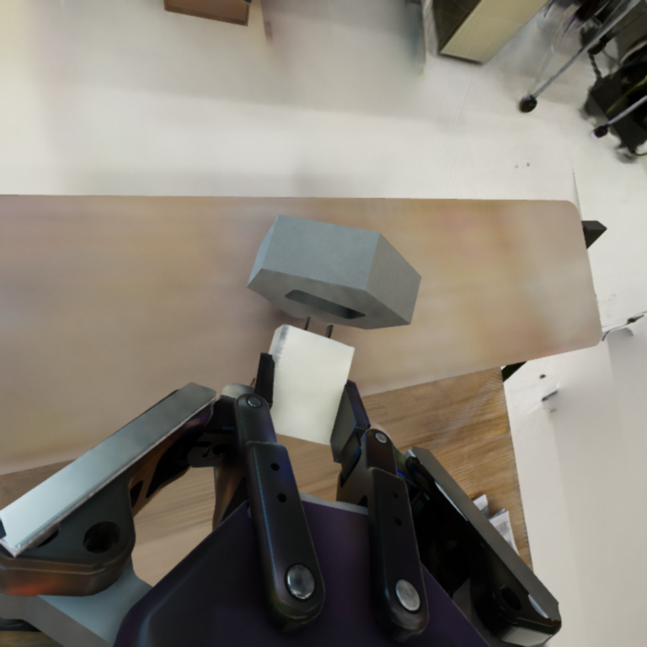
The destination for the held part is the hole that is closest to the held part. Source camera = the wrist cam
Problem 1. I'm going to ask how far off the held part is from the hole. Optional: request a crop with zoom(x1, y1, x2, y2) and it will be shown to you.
zoom(230, 240, 460, 470)
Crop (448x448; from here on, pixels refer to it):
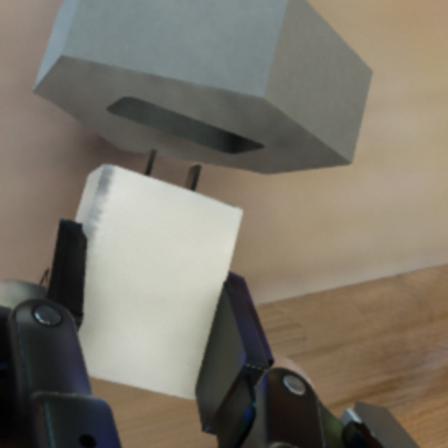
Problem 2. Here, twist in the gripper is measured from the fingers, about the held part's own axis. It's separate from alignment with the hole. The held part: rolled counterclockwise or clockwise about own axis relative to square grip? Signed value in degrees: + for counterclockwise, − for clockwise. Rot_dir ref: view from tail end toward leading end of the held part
-1
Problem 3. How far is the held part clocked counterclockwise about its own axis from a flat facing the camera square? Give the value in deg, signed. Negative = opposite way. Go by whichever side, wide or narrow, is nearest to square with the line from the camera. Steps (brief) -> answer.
Across its leading end, its midline runs from (149, 150) to (198, 166)
Square to the camera, that would run from (147, 151) to (200, 165)
So it's rolled about 16° clockwise
=> -16
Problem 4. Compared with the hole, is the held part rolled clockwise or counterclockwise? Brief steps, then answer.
Across its leading end, its midline runs from (149, 150) to (198, 166)
Matched to the hole, that would run from (149, 149) to (197, 167)
So it's rolled about 2° counterclockwise
=> Counterclockwise
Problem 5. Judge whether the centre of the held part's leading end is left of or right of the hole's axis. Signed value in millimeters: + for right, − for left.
-0.3
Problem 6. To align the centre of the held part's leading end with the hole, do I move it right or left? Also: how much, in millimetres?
0.3 mm right
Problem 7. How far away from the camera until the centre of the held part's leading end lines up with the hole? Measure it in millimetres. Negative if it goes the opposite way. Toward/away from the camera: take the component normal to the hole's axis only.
-3.6
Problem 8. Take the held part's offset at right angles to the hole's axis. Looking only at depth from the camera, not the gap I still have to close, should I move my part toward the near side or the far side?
Toward the near side.
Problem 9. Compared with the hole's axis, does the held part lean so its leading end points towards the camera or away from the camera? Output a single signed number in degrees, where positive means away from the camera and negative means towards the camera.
+3
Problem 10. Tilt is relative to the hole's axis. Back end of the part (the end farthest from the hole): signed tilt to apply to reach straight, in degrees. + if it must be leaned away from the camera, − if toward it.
3°
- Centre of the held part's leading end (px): (174, 158)
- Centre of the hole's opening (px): (183, 127)
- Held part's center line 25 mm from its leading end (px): (148, 251)
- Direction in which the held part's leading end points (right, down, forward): [0.25, -0.94, 0.23]
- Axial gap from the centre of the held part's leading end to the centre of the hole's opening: 7.8 mm
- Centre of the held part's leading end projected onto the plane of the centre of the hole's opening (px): (181, 130)
